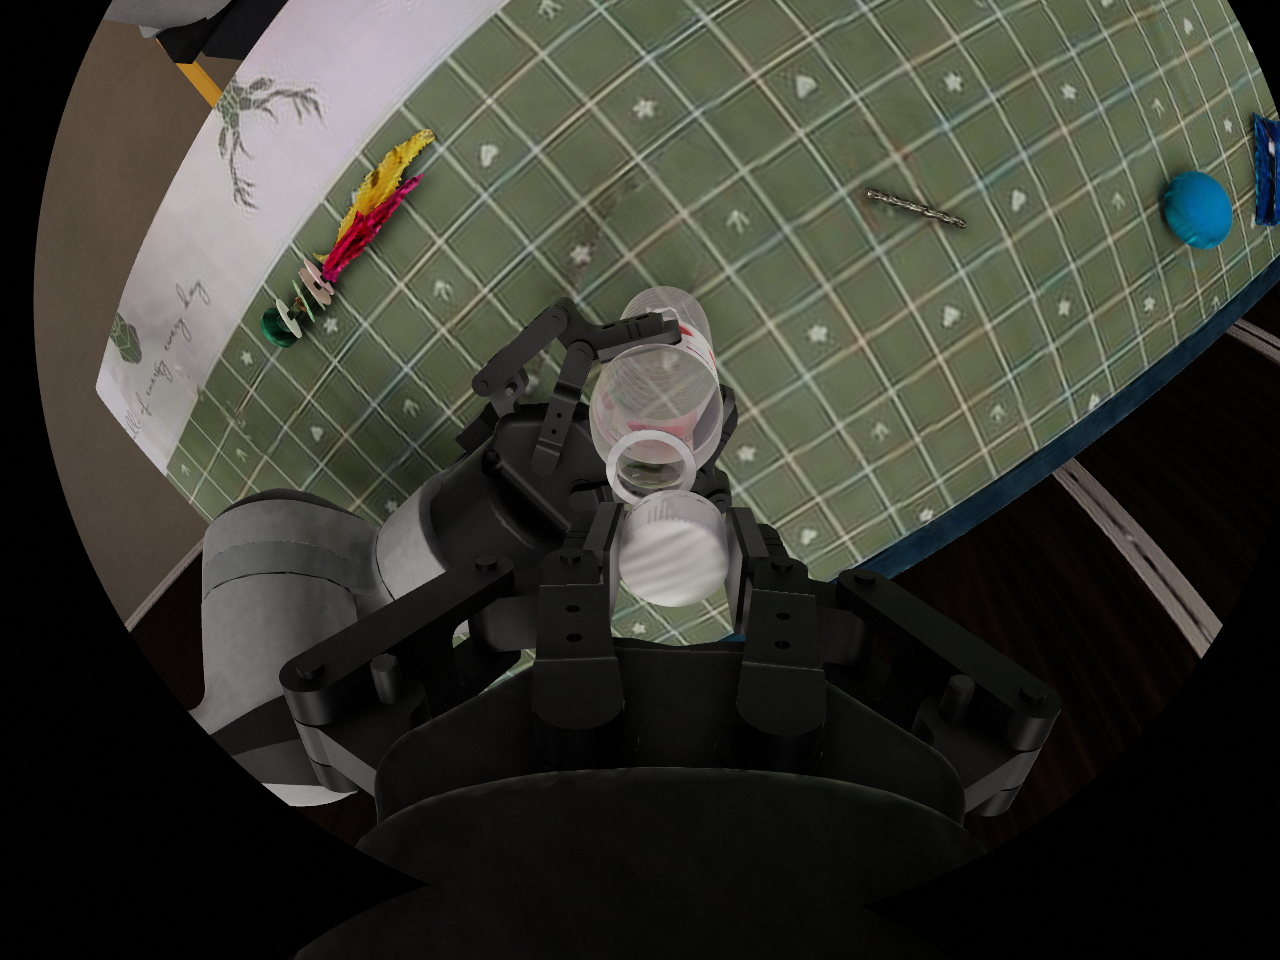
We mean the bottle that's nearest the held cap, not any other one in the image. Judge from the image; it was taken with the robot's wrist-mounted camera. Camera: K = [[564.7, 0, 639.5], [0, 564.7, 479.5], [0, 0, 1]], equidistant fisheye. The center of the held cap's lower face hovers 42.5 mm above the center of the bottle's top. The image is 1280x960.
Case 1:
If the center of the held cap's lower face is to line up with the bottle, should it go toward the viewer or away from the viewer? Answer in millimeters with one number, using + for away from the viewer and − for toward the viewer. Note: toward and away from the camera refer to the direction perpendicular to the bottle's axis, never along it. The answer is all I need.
3
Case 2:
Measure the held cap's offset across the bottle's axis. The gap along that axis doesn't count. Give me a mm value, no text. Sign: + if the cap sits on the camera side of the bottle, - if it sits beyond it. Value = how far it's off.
3
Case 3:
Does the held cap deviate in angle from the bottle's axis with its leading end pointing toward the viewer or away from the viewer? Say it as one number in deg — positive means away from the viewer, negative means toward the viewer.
1
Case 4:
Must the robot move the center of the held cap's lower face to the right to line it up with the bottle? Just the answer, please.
no
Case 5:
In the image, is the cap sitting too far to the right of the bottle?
Yes
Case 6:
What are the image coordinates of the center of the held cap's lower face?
(674, 534)
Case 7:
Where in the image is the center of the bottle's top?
(651, 471)
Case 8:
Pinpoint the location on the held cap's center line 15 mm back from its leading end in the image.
(673, 565)
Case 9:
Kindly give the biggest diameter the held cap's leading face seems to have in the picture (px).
104 px
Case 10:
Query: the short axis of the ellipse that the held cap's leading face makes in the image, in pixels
85 px
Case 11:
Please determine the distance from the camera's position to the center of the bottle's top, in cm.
20.7 cm
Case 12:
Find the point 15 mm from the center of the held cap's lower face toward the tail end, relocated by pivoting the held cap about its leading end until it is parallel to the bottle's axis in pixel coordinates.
(673, 565)
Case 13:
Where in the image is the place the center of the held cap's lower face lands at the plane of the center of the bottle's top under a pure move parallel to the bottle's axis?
(675, 465)
